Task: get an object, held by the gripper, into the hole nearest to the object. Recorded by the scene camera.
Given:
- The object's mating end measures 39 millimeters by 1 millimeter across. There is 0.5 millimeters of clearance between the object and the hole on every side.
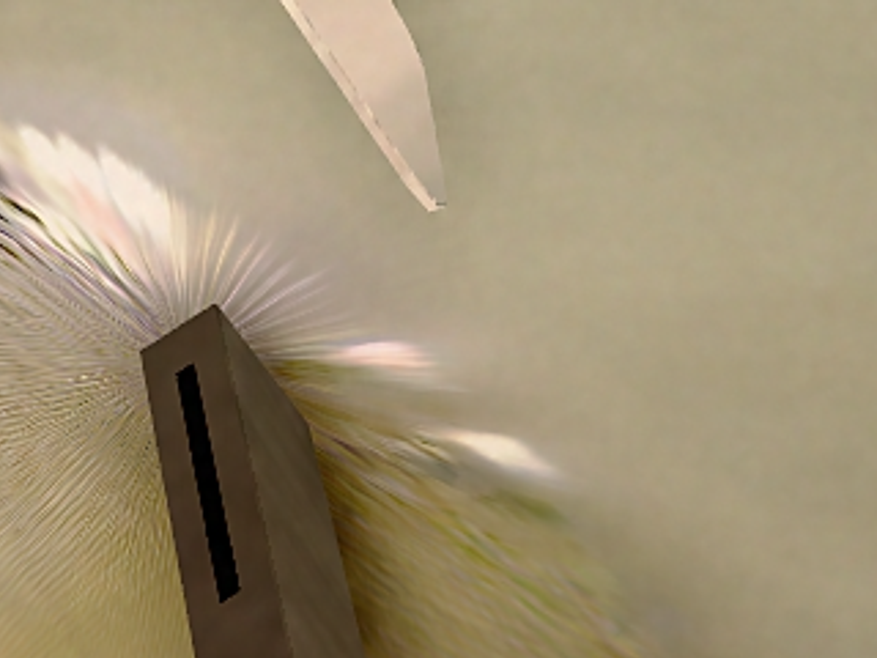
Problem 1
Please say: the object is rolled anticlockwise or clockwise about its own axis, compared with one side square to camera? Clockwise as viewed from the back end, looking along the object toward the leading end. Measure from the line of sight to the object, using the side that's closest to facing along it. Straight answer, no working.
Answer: clockwise
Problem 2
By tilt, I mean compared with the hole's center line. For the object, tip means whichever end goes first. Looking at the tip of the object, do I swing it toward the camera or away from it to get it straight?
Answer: Away
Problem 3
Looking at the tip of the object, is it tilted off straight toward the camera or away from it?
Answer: Toward
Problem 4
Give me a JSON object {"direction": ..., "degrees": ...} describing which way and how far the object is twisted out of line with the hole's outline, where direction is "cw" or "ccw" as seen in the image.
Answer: {"direction": "cw", "degrees": 3}
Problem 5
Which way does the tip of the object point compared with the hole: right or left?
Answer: Left
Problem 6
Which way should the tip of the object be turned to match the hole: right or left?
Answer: Right
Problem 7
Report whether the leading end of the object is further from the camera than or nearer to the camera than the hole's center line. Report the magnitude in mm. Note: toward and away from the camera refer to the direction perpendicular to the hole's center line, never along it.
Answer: 9 mm further
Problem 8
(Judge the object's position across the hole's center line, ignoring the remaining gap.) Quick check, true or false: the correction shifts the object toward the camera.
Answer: True
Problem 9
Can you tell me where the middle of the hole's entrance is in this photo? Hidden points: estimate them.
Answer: (206, 477)
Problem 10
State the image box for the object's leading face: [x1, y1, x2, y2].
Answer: [414, 58, 451, 225]
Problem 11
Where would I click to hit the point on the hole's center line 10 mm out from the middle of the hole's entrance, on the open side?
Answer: (140, 393)
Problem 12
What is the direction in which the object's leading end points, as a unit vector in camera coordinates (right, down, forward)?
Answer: [0.53, 0.70, 0.48]
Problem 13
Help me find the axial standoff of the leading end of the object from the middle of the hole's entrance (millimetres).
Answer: 8
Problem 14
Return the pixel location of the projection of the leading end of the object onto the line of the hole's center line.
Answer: (152, 408)
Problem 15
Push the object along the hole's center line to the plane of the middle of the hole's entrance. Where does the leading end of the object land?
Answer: (482, 209)
